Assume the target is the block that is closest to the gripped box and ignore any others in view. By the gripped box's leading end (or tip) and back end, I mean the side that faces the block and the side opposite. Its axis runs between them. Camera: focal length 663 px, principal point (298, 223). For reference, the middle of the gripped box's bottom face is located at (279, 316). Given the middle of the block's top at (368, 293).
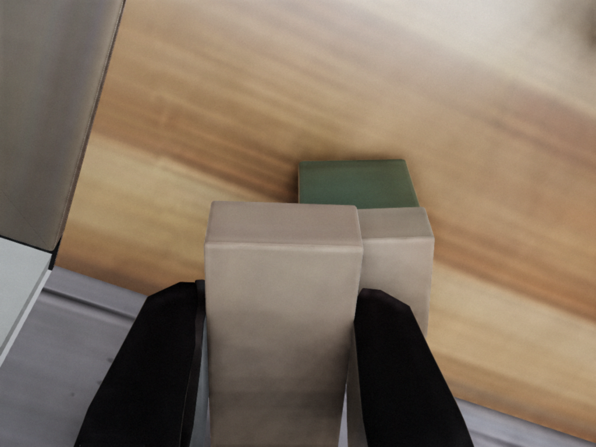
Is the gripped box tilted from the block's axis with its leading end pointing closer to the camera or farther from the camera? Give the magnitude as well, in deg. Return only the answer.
Closer, 2°
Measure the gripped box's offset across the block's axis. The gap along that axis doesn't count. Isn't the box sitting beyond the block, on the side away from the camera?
No
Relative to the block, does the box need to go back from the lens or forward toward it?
Back from the lens, 2.2 mm.
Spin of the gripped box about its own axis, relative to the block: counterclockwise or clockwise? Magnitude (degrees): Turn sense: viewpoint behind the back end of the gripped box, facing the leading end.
Clockwise, 5°
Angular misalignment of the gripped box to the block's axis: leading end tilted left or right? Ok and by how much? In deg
Left, 1°
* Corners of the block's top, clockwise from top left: (302, 241), (437, 237), (428, 340), (306, 344)
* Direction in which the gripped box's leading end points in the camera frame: [-0.02, -0.56, 0.83]
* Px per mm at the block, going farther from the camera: 3.4
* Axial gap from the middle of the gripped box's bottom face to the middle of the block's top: 9.1 mm
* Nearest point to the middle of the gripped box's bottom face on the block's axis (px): (372, 319)
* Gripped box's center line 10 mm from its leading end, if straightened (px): (277, 347)
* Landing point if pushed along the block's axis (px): (279, 290)
